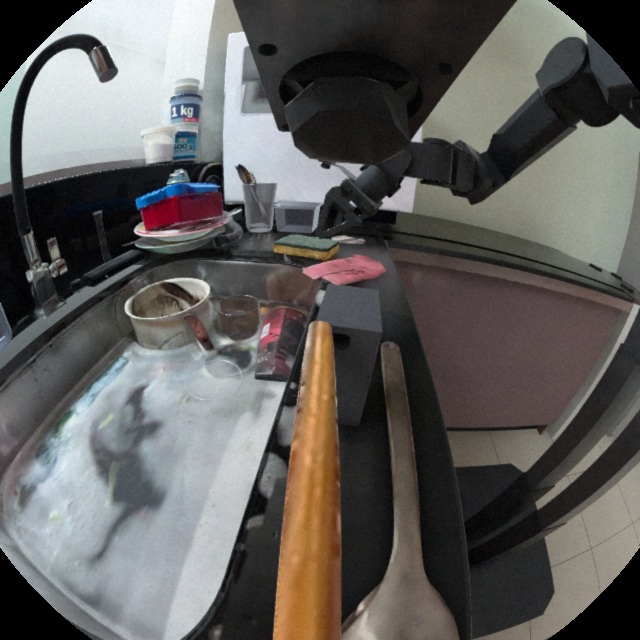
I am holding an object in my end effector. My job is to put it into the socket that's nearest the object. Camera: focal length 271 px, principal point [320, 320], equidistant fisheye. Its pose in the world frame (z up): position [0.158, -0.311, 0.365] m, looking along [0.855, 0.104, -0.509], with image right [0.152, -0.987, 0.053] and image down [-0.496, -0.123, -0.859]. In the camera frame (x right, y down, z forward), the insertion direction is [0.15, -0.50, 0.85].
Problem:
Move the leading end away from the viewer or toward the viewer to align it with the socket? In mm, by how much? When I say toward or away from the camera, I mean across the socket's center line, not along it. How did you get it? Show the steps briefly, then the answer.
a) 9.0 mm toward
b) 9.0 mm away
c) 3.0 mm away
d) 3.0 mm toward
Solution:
Leading end at [320, 327], socket at [336, 341]
Gap along the axis ≈ 4.6 mm
Pushed straight in, it lands at [321, 322]
Its miss has a component of 14.8 px toward the viewer
Scale that way ≈ 1.65 px/mm
Offset = 14.8 / 1.65 = 9.0 mm
Answer: b
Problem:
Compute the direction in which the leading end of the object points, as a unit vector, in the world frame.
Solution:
[0.99, 0.13, 0.08]
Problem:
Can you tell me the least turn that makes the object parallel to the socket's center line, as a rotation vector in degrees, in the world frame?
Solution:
[0, 5, -8]
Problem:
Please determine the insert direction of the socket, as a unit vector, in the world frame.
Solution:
[1.00, 0.00, 0.00]
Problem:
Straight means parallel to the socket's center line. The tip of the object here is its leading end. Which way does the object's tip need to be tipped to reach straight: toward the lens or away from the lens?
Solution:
Away from the lens, by 4°.
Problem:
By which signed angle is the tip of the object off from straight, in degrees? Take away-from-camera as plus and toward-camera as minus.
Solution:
-4°
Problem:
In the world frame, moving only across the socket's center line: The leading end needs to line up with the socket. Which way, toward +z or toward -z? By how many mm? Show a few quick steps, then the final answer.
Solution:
Move to the right ≈ 9.7 mm, along [0.00, -0.99, -0.12]
Move away from the viewer ≈ 9.0 mm, along [0.00, 0.12, -0.99]
z: 9.7 × -0.12 + 9.0 × -0.99 = -10.1 mm
Answer: -z, 10.1 mm
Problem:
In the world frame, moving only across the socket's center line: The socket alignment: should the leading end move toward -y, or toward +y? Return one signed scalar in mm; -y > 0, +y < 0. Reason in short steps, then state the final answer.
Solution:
Move to the right ≈ 9.7 mm, along [0.00, -0.99, -0.12]
Move away from the viewer ≈ 9.0 mm, along [0.00, 0.12, -0.99]
y: 9.7 × -0.99 + 9.0 × 0.12 = -8.5 mm
Answer: 8.5
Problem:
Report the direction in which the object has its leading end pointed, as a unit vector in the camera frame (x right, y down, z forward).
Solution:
[0.02, -0.58, 0.82]
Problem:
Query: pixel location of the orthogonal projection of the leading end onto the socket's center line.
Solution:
[335, 346]
